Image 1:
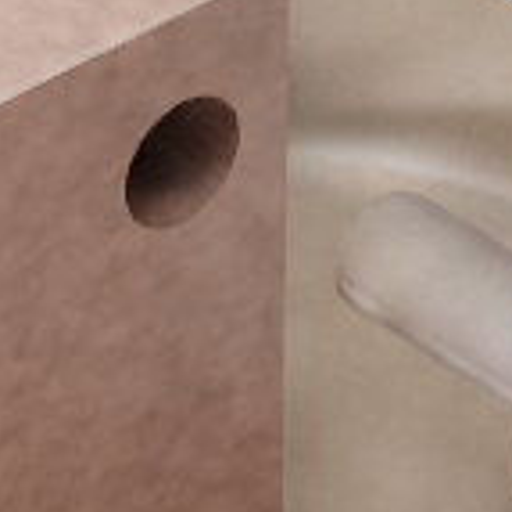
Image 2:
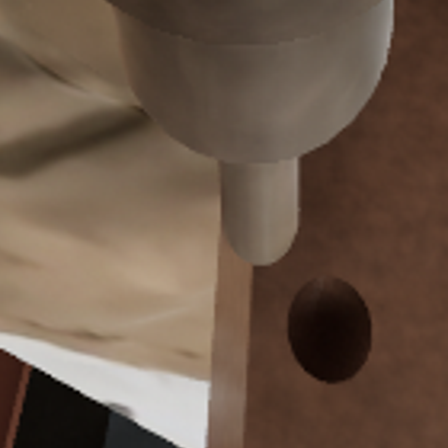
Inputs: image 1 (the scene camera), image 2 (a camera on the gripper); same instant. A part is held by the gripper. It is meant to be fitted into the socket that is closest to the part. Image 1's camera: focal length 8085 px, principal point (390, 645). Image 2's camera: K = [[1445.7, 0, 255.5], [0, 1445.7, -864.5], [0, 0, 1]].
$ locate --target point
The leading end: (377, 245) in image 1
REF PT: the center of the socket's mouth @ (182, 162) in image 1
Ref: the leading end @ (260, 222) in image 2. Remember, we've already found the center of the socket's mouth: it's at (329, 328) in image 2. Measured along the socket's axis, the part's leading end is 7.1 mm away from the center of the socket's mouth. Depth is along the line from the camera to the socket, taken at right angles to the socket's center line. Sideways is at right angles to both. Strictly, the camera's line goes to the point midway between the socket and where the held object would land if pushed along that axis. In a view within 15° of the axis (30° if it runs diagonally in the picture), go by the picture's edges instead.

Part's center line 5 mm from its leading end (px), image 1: (448, 290)
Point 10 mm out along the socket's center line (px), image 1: (307, 256)
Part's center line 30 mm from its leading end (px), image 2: (254, 32)
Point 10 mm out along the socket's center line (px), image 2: (344, 280)
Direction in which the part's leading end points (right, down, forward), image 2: [0.02, 0.87, 0.49]
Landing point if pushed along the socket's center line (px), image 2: (252, 256)
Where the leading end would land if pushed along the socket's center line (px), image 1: (288, 180)
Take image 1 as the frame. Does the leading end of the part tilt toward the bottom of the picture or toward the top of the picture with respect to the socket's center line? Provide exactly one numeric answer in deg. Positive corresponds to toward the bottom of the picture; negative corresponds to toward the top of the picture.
+4
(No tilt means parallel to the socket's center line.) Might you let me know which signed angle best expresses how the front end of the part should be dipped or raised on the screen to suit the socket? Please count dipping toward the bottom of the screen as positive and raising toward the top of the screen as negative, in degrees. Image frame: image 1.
-4°
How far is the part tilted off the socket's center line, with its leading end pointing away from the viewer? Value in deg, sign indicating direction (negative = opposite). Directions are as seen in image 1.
-6
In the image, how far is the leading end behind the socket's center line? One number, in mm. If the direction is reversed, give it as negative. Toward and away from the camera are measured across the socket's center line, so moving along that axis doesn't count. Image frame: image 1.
+8.2
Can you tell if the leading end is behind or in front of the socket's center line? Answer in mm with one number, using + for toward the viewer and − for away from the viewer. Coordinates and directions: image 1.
-8.2
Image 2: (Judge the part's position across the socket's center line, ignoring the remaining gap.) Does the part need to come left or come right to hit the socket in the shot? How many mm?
Right, 8.2 mm
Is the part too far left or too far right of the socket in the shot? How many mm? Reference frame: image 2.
Left, 8.2 mm
